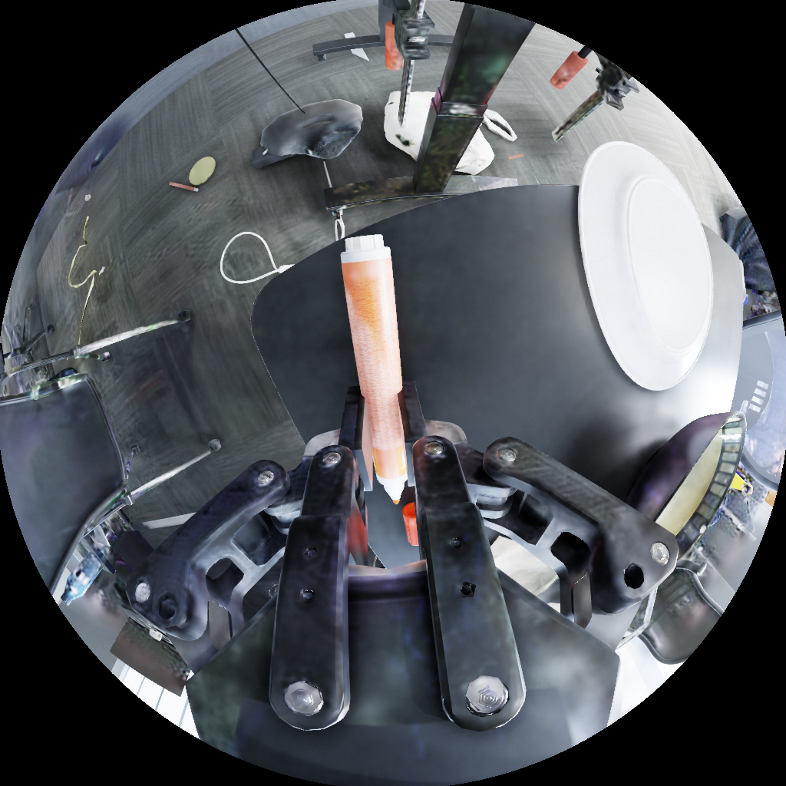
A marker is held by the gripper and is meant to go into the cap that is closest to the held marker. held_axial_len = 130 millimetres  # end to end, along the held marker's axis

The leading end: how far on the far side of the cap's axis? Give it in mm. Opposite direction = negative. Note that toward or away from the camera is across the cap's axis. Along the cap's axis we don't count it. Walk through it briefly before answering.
Leading end at (396, 503), cap at (414, 509)
Gap along the axis ≈ 9.5 mm
Pushed straight in, it lands at (398, 515)
Its miss has a component of 3.9 px nearer to the camera
Scale that way ≈ 1.14 px/mm
Offset = 3.9 / 1.14 = 3.4 mm
Answer: -3.4
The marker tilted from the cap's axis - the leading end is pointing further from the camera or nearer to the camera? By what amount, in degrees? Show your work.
If it were straight, the marker would be seen about 49° from end-on
It's seen about 35° from end-on
Its rear end leans 49 - 35 = 14° nearer to the camera, so its leading end points further from the camera
Answer: further, 14°
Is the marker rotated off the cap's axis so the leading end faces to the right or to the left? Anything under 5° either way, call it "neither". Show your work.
Leading end at (396, 503)
50 mm back along its center line: (387, 436)
If it were straight, that would be at (386, 422)
The difference has a component of 0.9 px to the right
At about 2.22 px/mm, that's 0.9 / 2.22 = 0.4 mm
Its rear end leans asin(0.4 / 50) = 0° that way
Answer: neither
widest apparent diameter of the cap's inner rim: 19 px
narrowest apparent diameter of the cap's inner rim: 13 px
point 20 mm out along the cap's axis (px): (412, 483)
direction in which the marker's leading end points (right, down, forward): [0.09, 0.85, 0.53]
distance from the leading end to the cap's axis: 10.3 mm
